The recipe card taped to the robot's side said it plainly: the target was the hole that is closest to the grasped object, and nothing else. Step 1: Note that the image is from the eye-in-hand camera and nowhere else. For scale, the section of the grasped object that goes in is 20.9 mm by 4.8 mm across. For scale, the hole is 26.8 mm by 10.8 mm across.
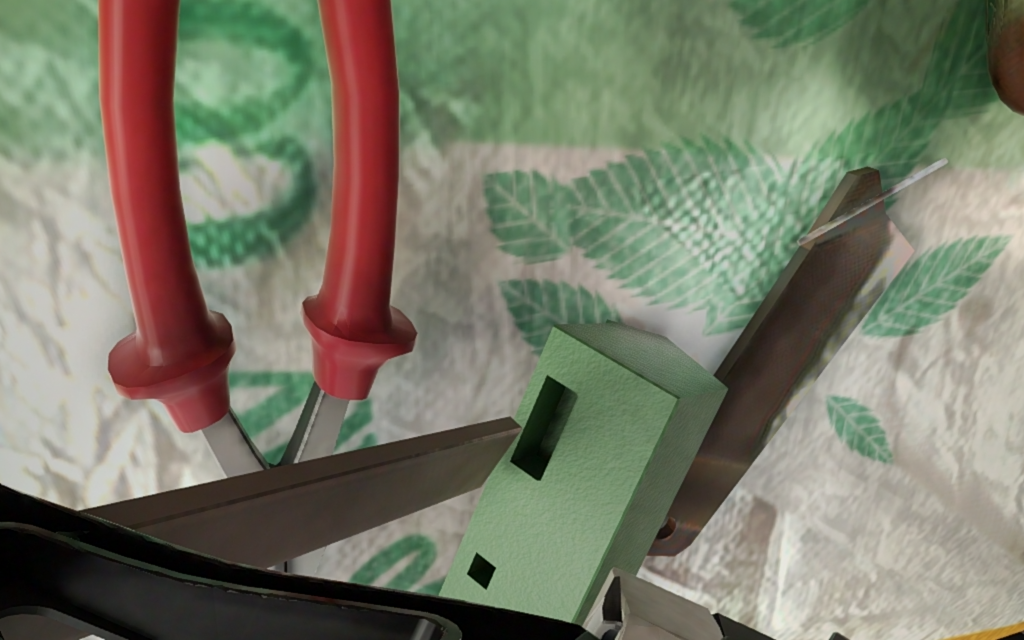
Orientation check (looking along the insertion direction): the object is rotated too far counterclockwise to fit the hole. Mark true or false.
False
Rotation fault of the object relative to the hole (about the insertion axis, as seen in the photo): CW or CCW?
CW
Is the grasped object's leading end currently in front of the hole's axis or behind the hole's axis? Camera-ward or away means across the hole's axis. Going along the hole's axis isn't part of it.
Behind
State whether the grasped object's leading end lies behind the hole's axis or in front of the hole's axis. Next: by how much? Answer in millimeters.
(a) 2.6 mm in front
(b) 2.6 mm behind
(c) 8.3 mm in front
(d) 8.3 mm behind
d
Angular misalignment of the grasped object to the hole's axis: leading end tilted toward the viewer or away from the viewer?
Away
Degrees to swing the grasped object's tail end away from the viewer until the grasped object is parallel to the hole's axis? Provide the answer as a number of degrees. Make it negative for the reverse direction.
6
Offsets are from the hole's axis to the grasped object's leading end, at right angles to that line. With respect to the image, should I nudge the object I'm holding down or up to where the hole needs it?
up
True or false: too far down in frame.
True
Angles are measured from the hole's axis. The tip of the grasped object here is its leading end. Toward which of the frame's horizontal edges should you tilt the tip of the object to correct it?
Toward the bottom edge
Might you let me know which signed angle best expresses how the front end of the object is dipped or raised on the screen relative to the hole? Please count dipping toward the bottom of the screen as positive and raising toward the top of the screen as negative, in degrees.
-2°
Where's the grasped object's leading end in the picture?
(495, 452)
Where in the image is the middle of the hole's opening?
(543, 428)
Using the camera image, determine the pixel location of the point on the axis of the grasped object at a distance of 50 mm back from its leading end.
(382, 487)
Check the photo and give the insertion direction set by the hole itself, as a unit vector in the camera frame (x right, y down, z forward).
[0.55, -0.01, 0.83]
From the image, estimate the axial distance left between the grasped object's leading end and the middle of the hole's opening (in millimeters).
11.7 mm
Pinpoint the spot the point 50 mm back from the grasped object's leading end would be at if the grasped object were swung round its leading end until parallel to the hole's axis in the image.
(361, 483)
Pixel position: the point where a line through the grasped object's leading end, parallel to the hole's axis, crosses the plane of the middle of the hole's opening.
(520, 446)
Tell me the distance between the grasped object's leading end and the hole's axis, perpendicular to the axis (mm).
8.9 mm
